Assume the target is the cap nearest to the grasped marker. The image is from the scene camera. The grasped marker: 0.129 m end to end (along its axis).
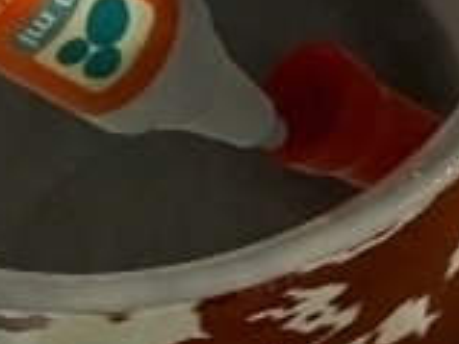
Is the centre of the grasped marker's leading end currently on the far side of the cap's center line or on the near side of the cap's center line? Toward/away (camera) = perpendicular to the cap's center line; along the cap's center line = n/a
Near side
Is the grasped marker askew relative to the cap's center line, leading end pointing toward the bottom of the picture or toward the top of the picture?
Down
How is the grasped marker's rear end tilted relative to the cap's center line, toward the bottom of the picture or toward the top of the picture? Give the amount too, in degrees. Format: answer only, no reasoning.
Up, 4 degrees
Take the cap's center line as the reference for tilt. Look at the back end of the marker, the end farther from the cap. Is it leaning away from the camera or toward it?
Toward it
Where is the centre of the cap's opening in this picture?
[303, 102]
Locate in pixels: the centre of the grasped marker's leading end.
[277, 136]
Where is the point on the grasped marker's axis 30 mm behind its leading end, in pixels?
[112, 36]
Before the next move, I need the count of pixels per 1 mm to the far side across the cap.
5.9
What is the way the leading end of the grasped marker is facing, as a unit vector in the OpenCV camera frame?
[0.58, 0.31, 0.75]
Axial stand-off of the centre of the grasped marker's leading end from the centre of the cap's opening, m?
0.0086 m
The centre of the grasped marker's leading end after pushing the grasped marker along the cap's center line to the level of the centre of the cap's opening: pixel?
[326, 158]
